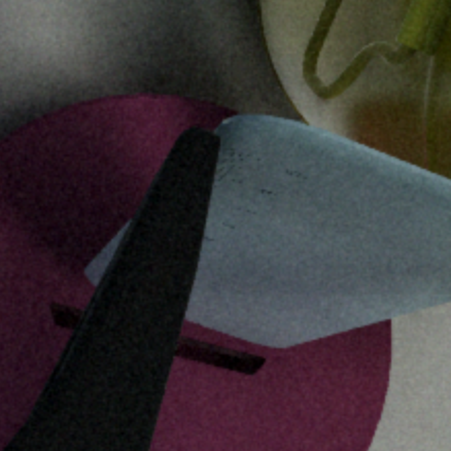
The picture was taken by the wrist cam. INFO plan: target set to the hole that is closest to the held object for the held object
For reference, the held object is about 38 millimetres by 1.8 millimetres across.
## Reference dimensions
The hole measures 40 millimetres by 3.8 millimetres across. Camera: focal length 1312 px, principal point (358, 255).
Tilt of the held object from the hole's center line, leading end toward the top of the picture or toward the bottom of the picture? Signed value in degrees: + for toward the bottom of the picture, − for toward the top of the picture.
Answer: 4

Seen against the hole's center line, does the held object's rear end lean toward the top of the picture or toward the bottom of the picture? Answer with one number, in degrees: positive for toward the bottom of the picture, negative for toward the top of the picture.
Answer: -4

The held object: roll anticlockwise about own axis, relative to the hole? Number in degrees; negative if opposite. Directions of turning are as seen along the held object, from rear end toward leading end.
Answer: -4

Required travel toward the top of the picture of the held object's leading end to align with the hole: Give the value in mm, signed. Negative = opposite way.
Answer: -4.5

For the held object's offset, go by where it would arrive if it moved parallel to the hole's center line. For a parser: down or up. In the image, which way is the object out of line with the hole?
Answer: up

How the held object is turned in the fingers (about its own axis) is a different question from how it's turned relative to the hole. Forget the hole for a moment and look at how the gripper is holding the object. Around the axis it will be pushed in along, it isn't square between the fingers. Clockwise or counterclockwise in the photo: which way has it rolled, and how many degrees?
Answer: clockwise, 2 degrees

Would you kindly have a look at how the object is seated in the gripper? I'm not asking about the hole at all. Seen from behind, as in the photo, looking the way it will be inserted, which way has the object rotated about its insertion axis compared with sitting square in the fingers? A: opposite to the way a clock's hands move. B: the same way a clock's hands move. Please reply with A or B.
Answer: B

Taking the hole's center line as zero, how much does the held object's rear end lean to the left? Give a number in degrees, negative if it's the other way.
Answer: 1
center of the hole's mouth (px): (158, 340)
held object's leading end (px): (182, 314)
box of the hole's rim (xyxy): [45, 301, 264, 378]
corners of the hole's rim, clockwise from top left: (51, 301), (264, 357), (259, 378), (45, 322)
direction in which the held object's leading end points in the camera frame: [-0.32, 0.14, 0.94]

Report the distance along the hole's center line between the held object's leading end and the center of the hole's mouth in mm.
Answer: Hard to tell from nearly end-on: probably 0 to 10 mm. A side view would settle it.
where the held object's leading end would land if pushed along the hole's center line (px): (174, 316)
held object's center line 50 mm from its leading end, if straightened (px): (254, 303)
